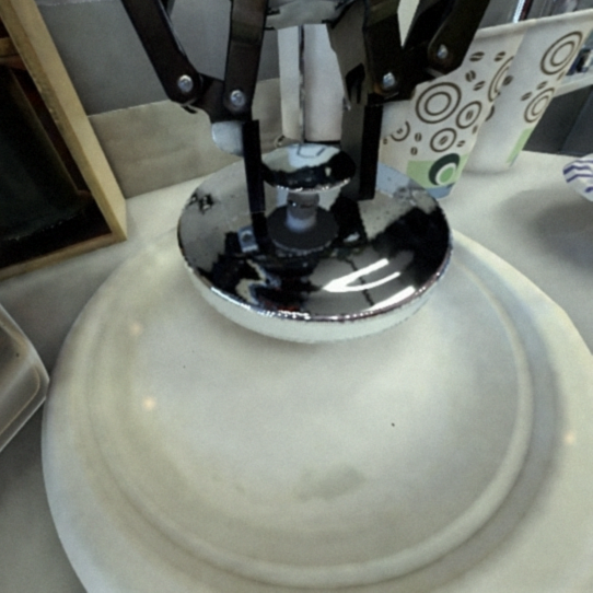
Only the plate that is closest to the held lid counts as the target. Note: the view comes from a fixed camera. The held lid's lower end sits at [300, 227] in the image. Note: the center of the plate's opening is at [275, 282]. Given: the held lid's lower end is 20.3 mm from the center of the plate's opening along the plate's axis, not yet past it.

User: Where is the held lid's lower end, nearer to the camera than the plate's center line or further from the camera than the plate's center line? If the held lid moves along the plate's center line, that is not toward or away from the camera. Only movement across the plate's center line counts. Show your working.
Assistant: Leading end at [300, 227], plate at [275, 282]
Gap along the axis ≈ 20.3 mm
Pushed straight in, it lands at [301, 257]
Its miss has a component of 23.9 px further from the camera
Scale that way ≈ 1.15 px/mm
Offset = 23.9 / 1.15 = 20.8 mm
=> Further
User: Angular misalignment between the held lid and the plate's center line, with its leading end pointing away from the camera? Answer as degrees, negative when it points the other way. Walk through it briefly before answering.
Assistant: Leading end at [300, 227]
30 mm back along its center line: [304, 179]
If it were straight, that would be at [298, 175]
The difference has a component of 4.1 px nearer to the camera
At about 0.76 px/mm, that's 4.1 / 0.76 = 5.4 mm
Its top leans asin(5.4 / 30) = 10° that way, so its leading end points further from the camera
=> 10
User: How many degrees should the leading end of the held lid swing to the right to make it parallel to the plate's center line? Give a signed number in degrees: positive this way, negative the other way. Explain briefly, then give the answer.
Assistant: Leading end at [300, 227]
30 mm back along its center line: [304, 179]
If it were straight, that would be at [298, 175]
The difference has a component of 5.0 px to the right
At about 2.16 px/mm, that's 5.0 / 2.16 = 2.3 mm
Its top leans asin(2.3 / 30) = 4° that way, so its leading end points to the left
=> 4
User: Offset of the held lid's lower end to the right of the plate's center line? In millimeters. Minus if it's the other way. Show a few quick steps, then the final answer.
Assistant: Leading end at [300, 227], plate at [275, 282]
Gap along the axis ≈ 20.3 mm
Pushed straight in, it lands at [301, 257]
Its miss has a component of 27.6 px to the right
Scale that way ≈ 1.79 px/mm
Offset = 27.6 / 1.79 = 15.4 mm
=> 15.4
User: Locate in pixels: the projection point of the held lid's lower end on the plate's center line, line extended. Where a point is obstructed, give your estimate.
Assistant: [272, 252]
